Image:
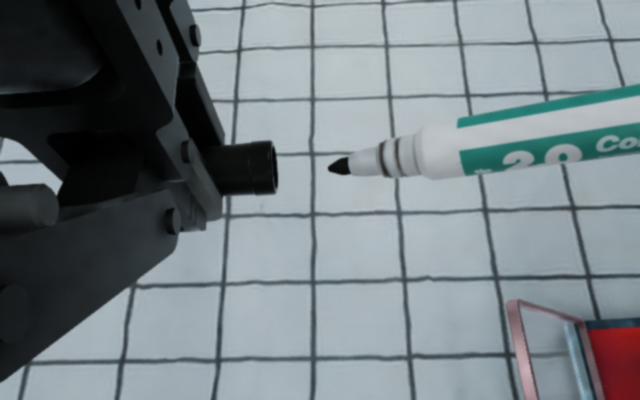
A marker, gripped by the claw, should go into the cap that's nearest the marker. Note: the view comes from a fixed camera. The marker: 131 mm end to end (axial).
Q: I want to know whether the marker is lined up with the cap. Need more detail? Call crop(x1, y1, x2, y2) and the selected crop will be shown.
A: crop(220, 70, 430, 280)
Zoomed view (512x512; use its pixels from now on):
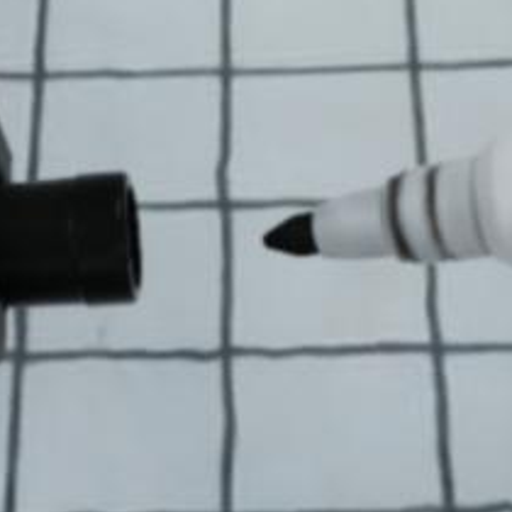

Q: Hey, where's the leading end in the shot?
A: (264, 241)

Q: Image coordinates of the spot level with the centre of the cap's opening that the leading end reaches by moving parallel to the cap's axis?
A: (141, 249)

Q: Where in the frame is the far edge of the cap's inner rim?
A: (139, 237)

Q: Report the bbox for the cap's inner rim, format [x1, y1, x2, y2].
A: [126, 184, 140, 290]

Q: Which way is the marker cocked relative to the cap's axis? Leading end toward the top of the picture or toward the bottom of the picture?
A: down

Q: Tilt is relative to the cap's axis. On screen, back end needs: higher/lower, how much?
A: Lower, 5°

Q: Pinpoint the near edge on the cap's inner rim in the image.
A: (127, 237)

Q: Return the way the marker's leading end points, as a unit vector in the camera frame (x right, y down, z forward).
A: [-0.90, 0.12, 0.43]

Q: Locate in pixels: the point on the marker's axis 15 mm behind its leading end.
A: (375, 223)

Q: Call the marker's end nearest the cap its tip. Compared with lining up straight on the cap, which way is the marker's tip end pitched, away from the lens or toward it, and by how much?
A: Away from the lens, 24°

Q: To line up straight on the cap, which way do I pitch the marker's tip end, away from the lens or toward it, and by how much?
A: Toward the lens, 24°

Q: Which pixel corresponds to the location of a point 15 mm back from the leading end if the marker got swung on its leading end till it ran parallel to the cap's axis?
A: (382, 233)

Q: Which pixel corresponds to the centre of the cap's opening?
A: (134, 237)

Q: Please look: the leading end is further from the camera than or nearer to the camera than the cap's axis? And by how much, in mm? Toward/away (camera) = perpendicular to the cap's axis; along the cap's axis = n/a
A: Can't tell exactly from this view: probably between 2.0 mm nearer and 9.0 mm further. I'd look again from closer, or from another side.

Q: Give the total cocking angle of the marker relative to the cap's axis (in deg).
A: 24 degrees
